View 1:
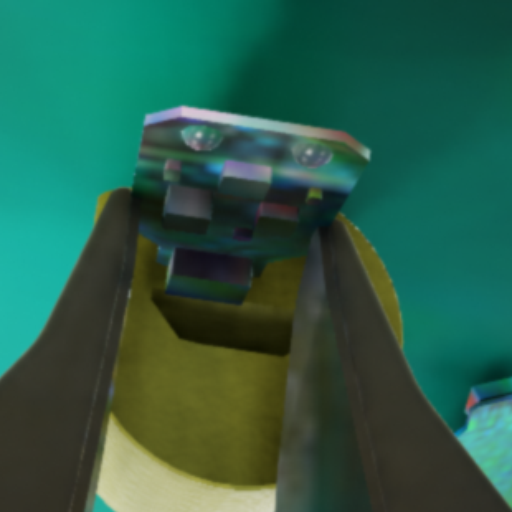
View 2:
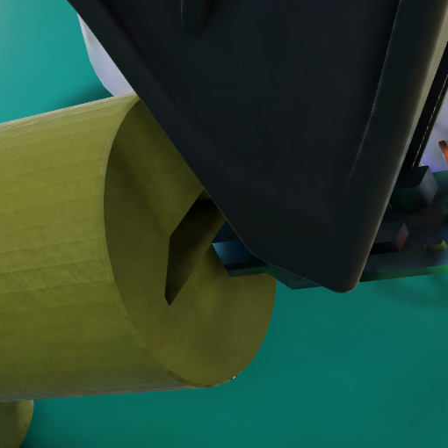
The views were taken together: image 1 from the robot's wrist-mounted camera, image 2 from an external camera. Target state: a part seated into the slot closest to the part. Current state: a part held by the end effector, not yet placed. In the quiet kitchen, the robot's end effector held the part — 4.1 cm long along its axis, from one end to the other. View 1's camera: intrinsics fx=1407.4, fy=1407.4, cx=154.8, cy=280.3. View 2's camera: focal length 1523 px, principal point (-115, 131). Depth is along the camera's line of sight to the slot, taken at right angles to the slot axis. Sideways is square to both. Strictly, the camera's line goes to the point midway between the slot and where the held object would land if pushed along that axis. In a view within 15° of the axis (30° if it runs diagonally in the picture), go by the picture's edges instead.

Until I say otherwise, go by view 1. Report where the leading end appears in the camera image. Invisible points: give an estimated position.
(205, 282)
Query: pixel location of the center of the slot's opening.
(244, 326)
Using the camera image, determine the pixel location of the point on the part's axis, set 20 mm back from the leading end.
(229, 222)
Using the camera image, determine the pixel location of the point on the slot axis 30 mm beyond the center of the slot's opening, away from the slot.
(293, 242)
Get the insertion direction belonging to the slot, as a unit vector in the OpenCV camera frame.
[-0.09, 0.29, 0.95]
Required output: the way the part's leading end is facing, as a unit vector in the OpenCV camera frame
[-0.09, 0.31, 0.95]
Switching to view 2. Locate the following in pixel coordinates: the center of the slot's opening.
(195, 233)
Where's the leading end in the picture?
(230, 237)
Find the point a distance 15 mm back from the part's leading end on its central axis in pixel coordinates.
(340, 221)
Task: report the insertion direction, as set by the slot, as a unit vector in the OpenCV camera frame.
[-0.70, 0.18, 0.69]
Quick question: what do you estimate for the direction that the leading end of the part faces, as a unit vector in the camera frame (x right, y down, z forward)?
[-0.71, 0.17, 0.68]
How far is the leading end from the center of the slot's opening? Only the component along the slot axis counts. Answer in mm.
0.7 mm
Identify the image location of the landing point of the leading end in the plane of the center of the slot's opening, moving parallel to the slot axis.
(226, 237)
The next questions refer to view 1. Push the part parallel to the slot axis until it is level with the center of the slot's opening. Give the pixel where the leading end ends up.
(204, 284)
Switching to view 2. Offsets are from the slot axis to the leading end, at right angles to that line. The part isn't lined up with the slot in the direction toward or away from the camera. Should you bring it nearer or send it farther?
Nearer
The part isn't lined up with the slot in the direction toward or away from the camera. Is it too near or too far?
Too far
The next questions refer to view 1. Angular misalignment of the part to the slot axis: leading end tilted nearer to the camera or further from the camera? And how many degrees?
1° nearer
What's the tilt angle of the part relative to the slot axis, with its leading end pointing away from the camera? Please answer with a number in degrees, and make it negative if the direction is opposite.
-1
